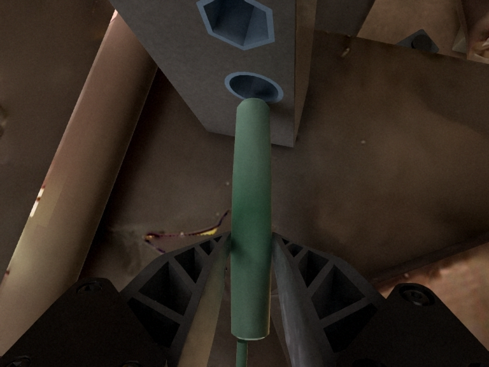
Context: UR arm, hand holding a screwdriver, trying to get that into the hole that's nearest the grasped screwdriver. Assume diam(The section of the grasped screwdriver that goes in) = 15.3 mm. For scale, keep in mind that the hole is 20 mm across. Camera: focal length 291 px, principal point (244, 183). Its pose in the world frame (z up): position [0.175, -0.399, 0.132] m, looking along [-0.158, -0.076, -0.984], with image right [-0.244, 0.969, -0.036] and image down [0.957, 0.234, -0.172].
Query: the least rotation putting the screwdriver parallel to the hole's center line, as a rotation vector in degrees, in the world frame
[0, 1, -13]
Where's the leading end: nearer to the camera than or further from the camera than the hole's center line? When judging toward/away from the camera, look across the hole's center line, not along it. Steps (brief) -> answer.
Leading end at (253, 101), hole at (253, 89)
Gap along the axis ≈ 0.9 mm
Pushed straight in, it lands at (253, 99)
Its miss has a component of 9.7 px further from the camera
Scale that way ≈ 1.11 px/mm
Offset = 9.7 / 1.11 = 8.7 mm
Answer: Further
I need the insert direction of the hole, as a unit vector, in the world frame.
[-1.00, 0.00, 0.00]
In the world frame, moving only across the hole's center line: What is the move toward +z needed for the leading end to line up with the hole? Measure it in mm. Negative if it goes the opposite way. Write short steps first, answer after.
Move to the right ≈ -1.1 mm, along [0.00, 0.99, -0.12]
Move further from the camera ≈ -8.8 mm, along [0.00, -0.12, -0.99]
z: -1.1 × -0.12 + -8.8 × -0.99 = 8.8 mm
Answer: 8.8
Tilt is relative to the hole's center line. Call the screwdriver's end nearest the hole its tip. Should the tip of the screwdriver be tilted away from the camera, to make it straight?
No
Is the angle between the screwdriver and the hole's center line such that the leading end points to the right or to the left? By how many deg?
Left, 13°
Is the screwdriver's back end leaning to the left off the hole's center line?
No
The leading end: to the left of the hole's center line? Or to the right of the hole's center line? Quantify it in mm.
Right, 1.1 mm
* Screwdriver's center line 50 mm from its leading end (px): (251, 219)
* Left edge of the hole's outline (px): (229, 82)
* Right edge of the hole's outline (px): (278, 96)
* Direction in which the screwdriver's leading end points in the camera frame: [0.02, -0.98, 0.18]
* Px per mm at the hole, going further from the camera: 1.2
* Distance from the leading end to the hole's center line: 8.8 mm
